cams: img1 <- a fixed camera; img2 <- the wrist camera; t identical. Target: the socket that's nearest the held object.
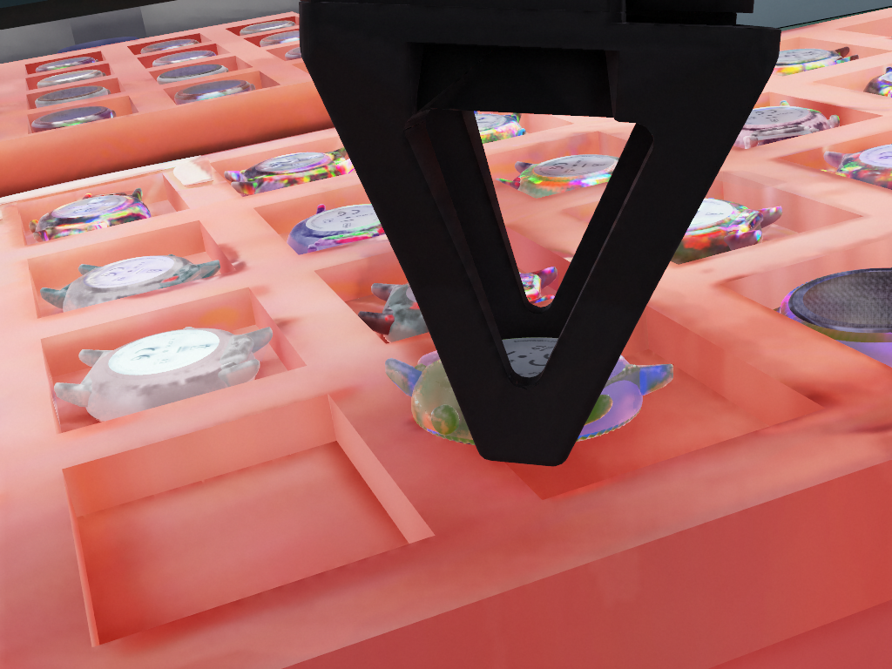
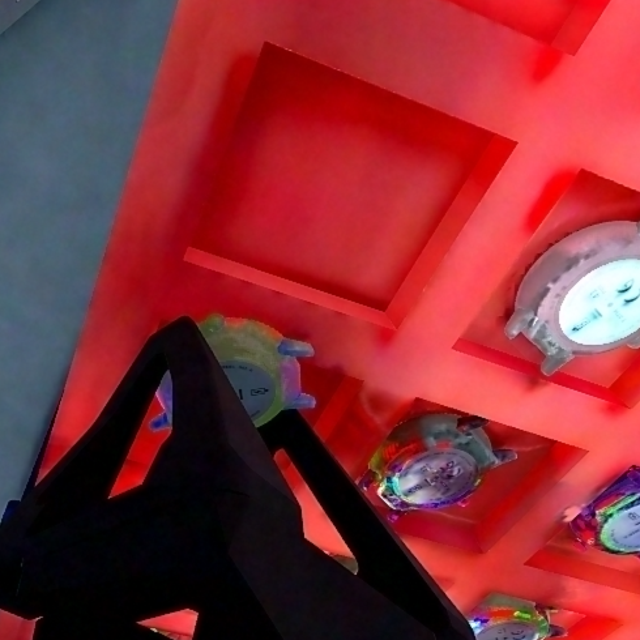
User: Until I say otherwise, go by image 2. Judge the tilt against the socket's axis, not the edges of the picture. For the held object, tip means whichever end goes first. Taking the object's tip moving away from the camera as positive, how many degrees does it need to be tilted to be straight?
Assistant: 8°
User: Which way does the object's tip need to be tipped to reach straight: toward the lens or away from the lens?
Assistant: Away from the lens, by 8°.
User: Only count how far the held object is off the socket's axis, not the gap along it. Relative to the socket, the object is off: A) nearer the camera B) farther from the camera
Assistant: A
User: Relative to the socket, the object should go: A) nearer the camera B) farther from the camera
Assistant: B
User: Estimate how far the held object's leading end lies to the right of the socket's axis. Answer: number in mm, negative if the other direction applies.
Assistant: -0.5
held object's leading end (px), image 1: (526, 413)
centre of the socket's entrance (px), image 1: (601, 387)
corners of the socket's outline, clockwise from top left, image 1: (410, 369), (645, 304), (829, 408), (540, 501)
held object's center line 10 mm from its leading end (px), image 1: (524, 362)
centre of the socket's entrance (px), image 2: (230, 420)
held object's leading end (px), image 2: (223, 370)
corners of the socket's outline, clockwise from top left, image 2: (160, 317), (365, 380), (285, 502), (109, 455)
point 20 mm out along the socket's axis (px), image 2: (234, 462)
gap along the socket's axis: 4.8 mm
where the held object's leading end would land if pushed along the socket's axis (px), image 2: (223, 361)
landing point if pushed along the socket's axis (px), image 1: (529, 436)
